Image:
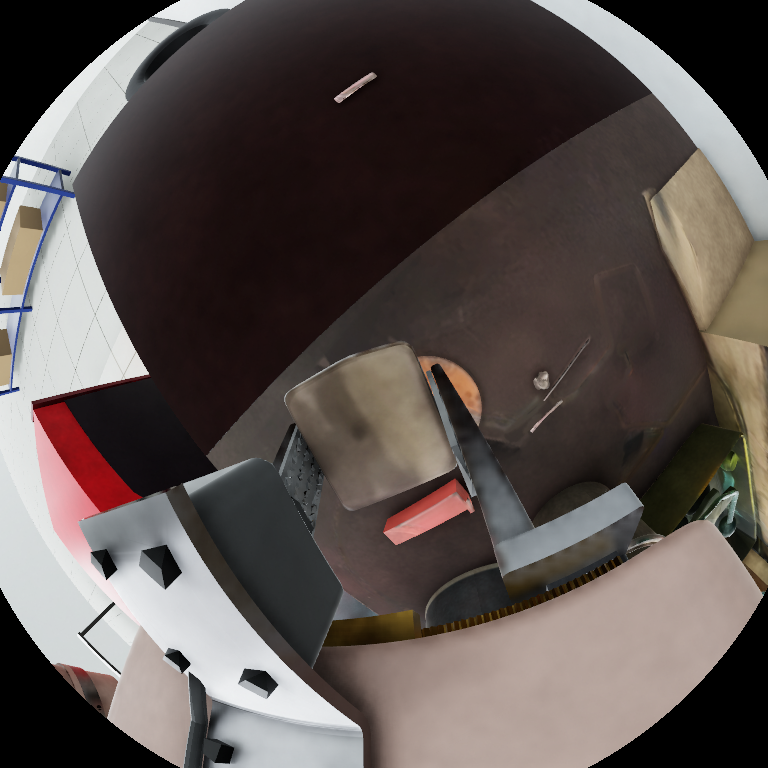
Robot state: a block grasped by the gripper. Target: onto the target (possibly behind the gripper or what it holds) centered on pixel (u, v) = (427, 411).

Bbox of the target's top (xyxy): [372, 356, 481, 461]
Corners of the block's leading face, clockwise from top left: (287, 386), (402, 329), (460, 457), (349, 499)
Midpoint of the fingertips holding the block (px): (371, 419)
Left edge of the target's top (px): (372, 409)
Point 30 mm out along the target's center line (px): (428, 422)
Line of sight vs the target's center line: 15 deg
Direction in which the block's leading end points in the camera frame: [0.11, -0.18, 0.98]

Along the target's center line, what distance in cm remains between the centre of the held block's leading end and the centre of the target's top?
Unclear from this far: probably 10.5 to 13.1 cm. A closer look would settle it.
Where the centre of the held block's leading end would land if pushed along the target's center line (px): (394, 380)
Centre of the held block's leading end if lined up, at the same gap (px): (433, 475)

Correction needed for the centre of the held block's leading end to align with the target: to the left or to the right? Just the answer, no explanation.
Right

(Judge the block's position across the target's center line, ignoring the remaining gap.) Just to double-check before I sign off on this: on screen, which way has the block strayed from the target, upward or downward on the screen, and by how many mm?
Upward, 25 mm

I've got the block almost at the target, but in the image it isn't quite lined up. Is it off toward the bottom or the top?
top
